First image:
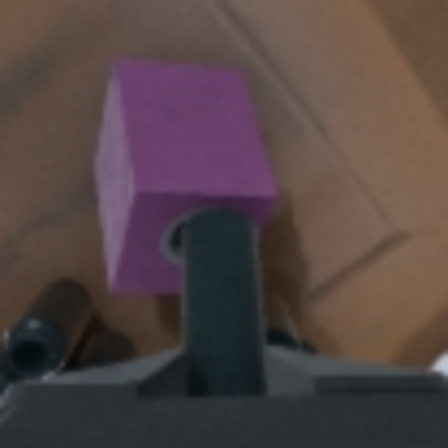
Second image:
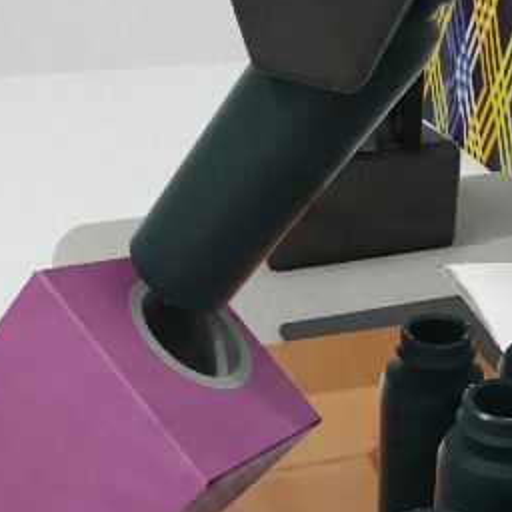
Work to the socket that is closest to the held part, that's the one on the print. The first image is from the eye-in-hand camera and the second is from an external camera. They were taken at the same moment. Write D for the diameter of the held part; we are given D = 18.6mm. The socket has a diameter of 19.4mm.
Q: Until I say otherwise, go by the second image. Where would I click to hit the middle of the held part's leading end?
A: [180, 271]
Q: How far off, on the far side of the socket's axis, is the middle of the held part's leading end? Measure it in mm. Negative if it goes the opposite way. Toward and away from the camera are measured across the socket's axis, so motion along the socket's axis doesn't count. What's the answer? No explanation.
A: 3.4
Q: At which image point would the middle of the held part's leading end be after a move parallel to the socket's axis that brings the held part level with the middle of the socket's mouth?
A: [163, 291]
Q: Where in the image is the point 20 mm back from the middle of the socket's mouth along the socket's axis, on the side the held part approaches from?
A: [266, 249]
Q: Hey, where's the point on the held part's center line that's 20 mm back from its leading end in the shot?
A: [243, 187]
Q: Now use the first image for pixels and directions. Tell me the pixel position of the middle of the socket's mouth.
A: [206, 238]
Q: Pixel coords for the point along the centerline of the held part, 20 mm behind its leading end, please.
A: [221, 292]
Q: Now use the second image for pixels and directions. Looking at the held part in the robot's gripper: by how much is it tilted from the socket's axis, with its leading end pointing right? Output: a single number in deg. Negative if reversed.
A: 2.1
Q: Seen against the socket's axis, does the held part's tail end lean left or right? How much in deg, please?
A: 2.1° left
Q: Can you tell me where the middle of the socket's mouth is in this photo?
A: [193, 331]
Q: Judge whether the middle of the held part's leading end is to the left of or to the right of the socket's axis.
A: left
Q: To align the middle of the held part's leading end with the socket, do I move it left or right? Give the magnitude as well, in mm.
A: 7.9 mm right
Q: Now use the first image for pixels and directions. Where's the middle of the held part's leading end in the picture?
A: [219, 231]
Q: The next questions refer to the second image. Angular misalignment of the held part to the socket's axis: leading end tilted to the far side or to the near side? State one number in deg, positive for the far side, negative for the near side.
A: 7.8
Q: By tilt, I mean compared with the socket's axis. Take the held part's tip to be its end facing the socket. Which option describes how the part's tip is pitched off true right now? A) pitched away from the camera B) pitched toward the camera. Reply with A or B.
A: A
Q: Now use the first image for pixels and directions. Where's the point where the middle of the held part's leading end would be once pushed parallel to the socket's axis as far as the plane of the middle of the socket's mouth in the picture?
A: [215, 216]
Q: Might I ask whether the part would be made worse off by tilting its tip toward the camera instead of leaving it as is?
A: No
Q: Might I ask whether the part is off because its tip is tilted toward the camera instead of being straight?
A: No
